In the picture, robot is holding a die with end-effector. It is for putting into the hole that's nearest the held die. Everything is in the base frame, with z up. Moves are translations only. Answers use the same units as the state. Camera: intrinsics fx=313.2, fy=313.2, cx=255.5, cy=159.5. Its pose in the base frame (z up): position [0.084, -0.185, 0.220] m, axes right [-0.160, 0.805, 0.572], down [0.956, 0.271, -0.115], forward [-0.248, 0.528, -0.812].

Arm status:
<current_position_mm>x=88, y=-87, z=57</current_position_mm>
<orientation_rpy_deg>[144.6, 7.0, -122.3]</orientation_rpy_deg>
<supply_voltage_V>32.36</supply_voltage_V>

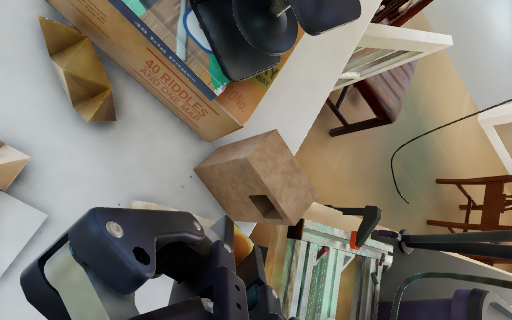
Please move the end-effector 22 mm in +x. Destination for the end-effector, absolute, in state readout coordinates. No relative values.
x=110, y=-87, z=57
